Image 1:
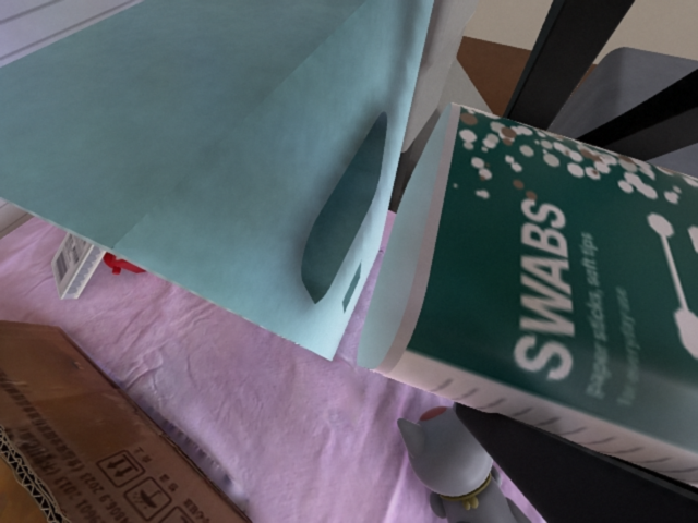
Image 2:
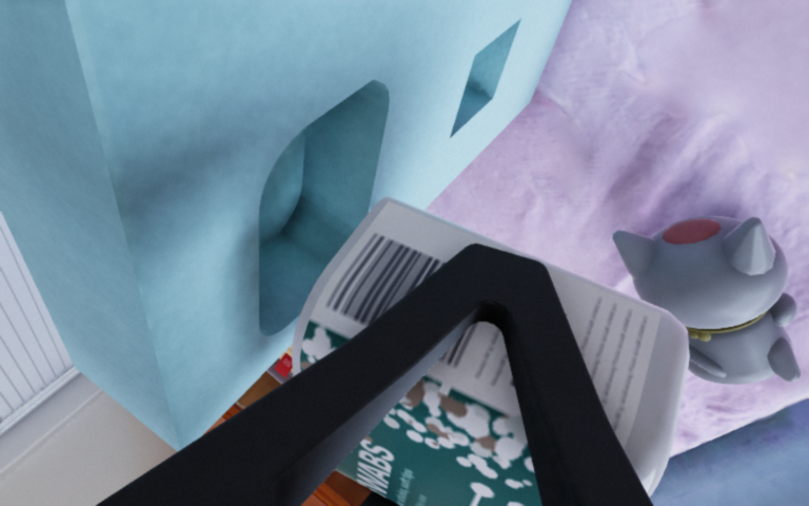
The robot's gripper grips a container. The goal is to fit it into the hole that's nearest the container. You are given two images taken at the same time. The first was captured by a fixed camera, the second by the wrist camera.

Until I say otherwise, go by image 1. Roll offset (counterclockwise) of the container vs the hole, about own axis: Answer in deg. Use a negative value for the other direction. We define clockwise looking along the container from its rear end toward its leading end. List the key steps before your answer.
Across its leading end, its midline runs from x=363, y=367 to x=421, y=153
Matched to the hole, that would run from x=364, y=367 to x=421, y=155
So it's rolled about 1° counterclockwise
Final answer: 1

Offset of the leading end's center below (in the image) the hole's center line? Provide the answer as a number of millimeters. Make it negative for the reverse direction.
2.8

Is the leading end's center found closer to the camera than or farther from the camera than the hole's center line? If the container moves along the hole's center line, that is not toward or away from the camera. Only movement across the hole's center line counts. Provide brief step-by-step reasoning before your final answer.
Image 1: leading end at x=399, y=236, hole at x=352, y=210
Image 2: leading end at x=346, y=332, hole at x=322, y=220
Let g be the gap along the axis, d the offset away from image 1's camera, and s the offset downward in image 1
s ≈ 2.8 mm
In image 1 it looks 13.2 mm out along the axis: 0.97 g + 0.25 d = 13.2
In image 2 it looks 17.9 mm across the axis (down is positive): -1.0 d + 0.02 s = 17.9
Solving: g = 18.2 mm, d = -17.8 mm
Final answer: Closer

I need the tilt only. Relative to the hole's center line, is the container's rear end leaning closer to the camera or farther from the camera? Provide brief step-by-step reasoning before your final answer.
If it were straight, the container would be seen about 89° from end-on
It's seen about 98° from end-on
Its rear end leans 98 - 89 = 9° farther from the camera, so its leading end points closer to the camera
Final answer: Farther
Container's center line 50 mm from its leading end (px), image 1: x=593, y=302
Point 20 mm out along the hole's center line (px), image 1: x=409, y=229
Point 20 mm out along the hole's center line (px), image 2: x=395, y=267
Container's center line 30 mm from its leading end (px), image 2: x=471, y=392
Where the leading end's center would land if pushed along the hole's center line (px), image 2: x=283, y=288
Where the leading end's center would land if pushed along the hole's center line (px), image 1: x=334, y=214
